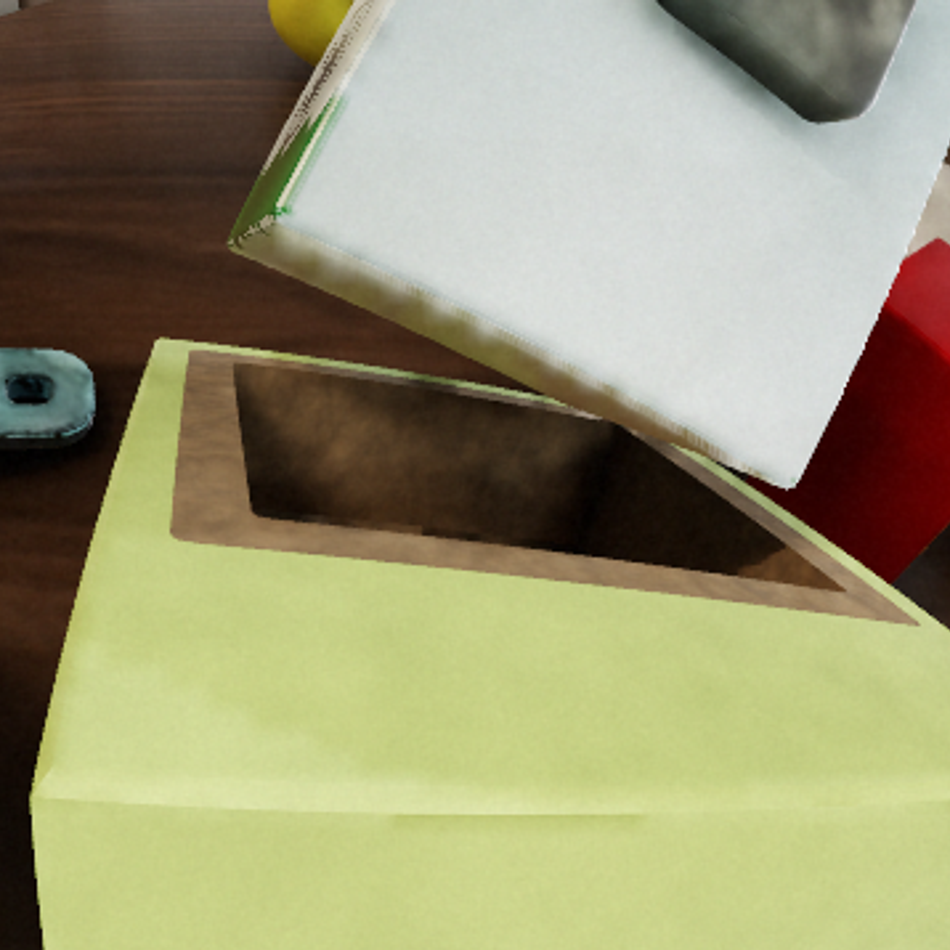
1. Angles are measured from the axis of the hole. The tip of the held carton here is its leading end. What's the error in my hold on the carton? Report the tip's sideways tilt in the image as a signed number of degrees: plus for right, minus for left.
-11°

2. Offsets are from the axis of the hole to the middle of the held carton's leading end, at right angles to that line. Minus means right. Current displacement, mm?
6 mm

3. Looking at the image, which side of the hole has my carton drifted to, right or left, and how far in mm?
Left, 6 mm

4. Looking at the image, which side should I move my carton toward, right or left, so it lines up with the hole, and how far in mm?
Right, 6 mm

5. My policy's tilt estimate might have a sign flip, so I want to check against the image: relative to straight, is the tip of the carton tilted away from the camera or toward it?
The tip is tilted toward the camera.

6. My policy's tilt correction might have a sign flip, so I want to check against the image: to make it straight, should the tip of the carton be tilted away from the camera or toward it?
The tip should be tilted away from the camera.
